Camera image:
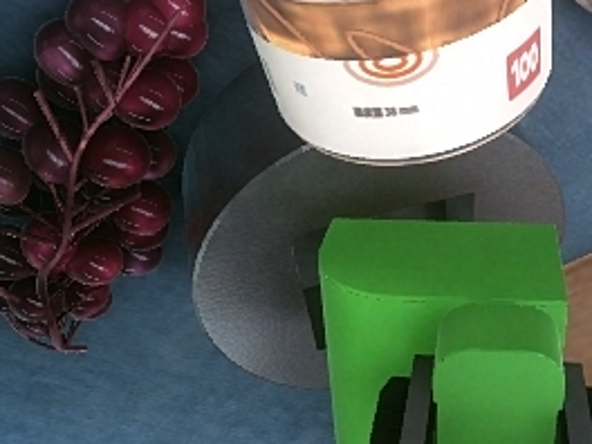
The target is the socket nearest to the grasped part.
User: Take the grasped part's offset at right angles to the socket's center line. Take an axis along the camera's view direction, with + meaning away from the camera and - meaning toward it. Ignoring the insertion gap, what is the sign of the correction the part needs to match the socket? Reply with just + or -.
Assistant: +
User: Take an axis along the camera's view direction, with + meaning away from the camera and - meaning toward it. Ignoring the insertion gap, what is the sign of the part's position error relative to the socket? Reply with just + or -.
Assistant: -
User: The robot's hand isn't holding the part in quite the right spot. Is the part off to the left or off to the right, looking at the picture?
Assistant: It's off to the right.
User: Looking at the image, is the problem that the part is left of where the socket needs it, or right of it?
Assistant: It's right of it.
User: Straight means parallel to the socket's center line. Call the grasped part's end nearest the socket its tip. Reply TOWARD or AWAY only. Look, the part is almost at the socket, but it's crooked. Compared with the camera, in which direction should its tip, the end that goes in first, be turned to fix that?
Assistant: TOWARD
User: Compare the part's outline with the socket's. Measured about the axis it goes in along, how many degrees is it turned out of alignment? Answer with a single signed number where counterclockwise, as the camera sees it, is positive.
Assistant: -3 degrees
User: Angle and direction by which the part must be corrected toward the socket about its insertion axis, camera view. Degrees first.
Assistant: 3° counterclockwise
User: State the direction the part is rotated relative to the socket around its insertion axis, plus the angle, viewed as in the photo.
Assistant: clockwise, 3°
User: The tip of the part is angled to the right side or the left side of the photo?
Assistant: It is angled to the right side.
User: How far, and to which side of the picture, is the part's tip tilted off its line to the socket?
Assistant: 17° to the right
